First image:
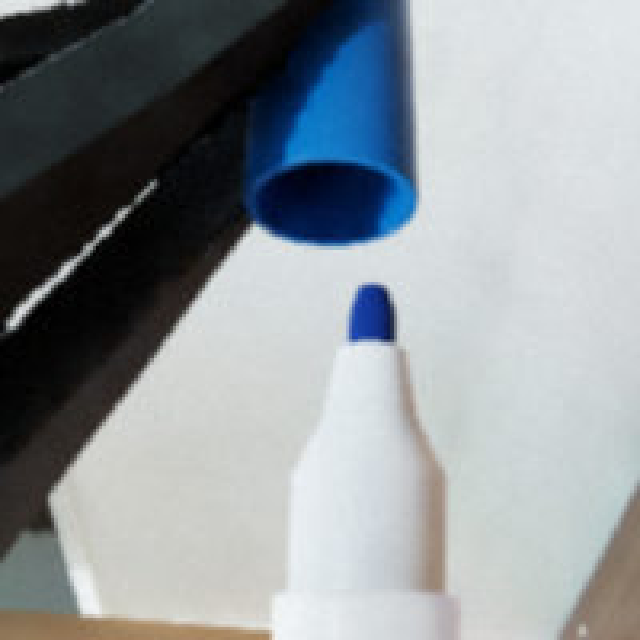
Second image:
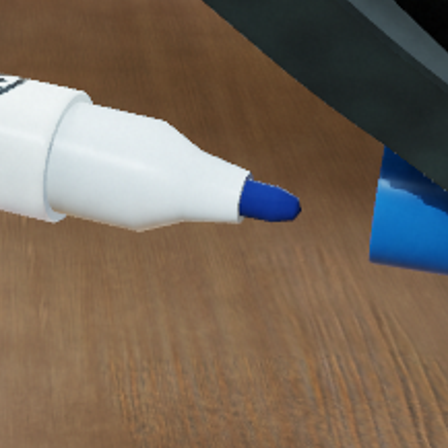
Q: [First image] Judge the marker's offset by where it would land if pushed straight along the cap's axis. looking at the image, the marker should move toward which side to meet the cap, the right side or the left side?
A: the left side
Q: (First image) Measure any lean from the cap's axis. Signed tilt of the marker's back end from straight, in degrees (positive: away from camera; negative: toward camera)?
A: +7.2°
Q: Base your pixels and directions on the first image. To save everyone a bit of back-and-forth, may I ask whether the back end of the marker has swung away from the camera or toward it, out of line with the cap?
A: Away
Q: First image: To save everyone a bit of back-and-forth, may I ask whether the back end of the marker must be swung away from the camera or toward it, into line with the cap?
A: Toward
